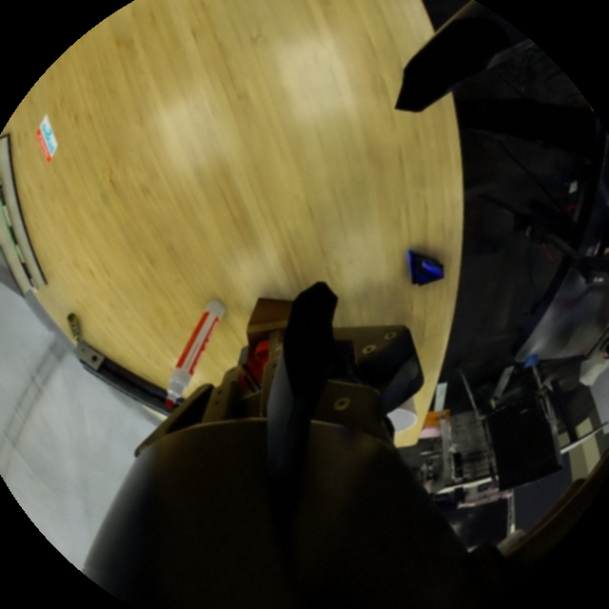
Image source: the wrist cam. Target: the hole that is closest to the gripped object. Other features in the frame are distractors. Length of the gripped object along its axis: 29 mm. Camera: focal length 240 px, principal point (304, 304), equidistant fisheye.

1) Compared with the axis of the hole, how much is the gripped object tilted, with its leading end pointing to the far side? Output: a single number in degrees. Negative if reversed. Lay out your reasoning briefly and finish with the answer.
If it were straight, the gripped object would be seen about 21° from end-on
It's seen about 22° from end-on
Its back end leans 22 - 21 = 1° to the far side, so its leading end points to the near side
Final answer: -1

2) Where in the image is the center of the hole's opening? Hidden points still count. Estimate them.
(267, 348)

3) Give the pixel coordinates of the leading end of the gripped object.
(267, 349)

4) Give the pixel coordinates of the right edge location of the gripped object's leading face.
(277, 348)

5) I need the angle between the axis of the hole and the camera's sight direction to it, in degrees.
21

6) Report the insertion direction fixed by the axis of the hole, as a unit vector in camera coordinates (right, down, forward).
[-0.20, -0.18, 0.96]

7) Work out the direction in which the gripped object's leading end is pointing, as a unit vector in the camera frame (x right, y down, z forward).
[-0.15, -0.19, 0.97]

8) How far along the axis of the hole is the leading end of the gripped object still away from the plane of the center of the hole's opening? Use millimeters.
1.2 mm

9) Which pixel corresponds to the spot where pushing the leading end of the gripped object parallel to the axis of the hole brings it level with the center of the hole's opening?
(267, 349)

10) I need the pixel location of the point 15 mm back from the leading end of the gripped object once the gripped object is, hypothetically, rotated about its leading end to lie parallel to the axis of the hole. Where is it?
(268, 357)
